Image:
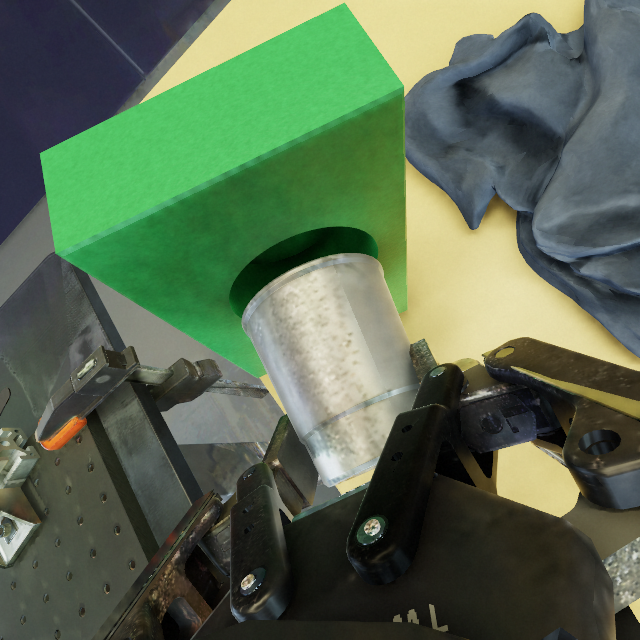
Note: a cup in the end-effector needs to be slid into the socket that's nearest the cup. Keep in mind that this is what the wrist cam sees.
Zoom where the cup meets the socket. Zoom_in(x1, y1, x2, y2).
zoom_in(120, 160, 450, 490)
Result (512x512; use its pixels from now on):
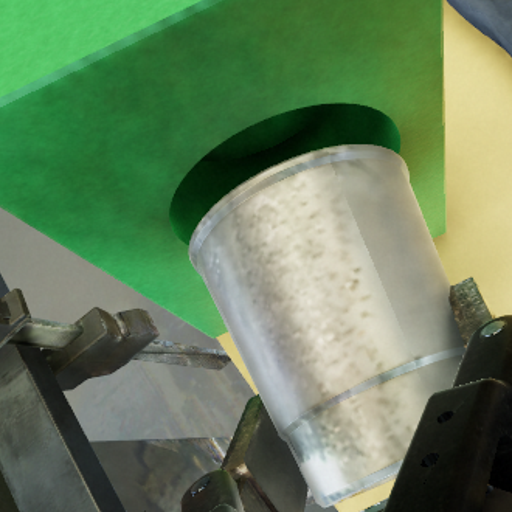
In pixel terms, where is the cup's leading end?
[300, 217]
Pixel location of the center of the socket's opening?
[289, 188]
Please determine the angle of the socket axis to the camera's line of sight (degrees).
62°
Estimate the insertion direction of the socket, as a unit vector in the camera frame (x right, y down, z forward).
[-0.37, -0.84, 0.39]
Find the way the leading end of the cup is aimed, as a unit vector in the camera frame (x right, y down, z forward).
[-0.38, -0.85, 0.37]
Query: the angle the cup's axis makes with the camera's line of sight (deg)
66°
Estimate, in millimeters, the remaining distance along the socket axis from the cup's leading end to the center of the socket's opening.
7.2 mm
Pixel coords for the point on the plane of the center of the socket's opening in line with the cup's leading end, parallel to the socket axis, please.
[291, 196]
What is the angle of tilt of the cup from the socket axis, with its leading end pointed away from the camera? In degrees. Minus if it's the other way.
-1
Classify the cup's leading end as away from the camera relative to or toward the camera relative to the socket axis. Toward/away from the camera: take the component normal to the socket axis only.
Away
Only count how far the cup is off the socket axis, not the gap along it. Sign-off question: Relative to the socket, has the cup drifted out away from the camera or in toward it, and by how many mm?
Out away from the camera, 4.7 mm
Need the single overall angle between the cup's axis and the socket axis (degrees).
1°
